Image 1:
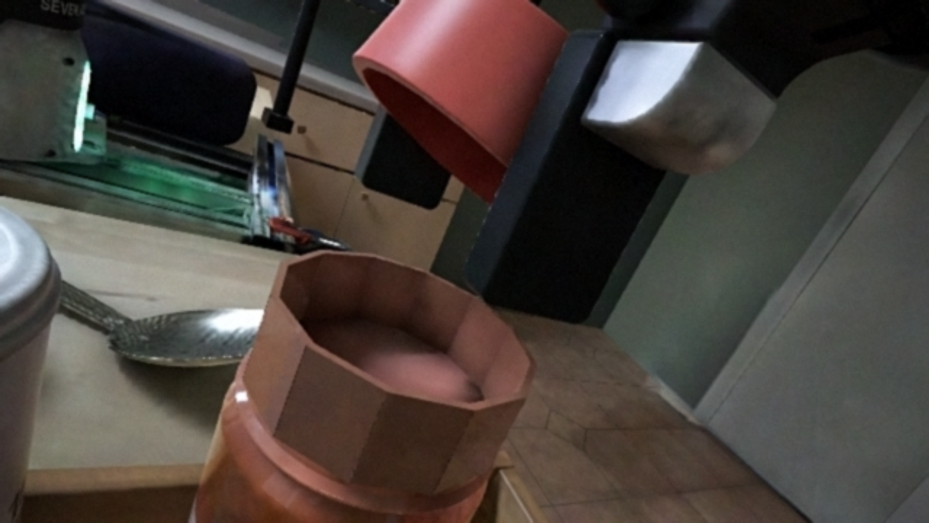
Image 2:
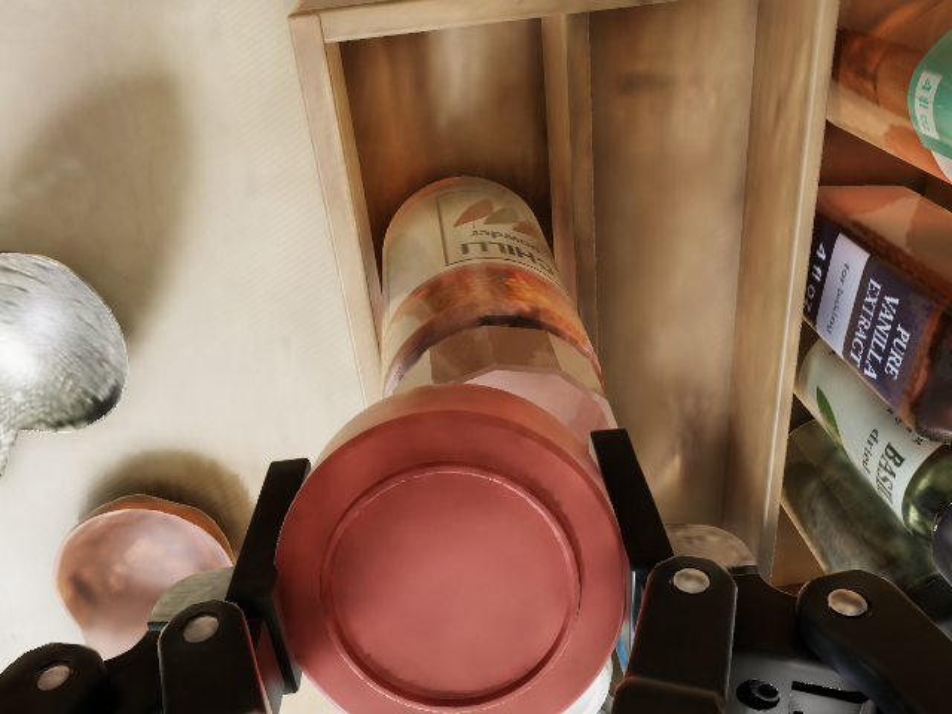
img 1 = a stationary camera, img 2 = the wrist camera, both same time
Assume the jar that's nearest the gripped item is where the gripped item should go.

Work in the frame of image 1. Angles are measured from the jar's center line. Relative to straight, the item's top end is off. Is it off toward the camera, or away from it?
away
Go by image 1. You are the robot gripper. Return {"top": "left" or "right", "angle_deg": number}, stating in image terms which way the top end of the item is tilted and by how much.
{"top": "right", "angle_deg": 16.8}
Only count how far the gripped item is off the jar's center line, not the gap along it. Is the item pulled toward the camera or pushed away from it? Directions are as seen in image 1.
pushed
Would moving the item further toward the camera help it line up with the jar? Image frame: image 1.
Yes
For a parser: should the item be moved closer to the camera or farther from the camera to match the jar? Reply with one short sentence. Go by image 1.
It should be moved closer to the camera.
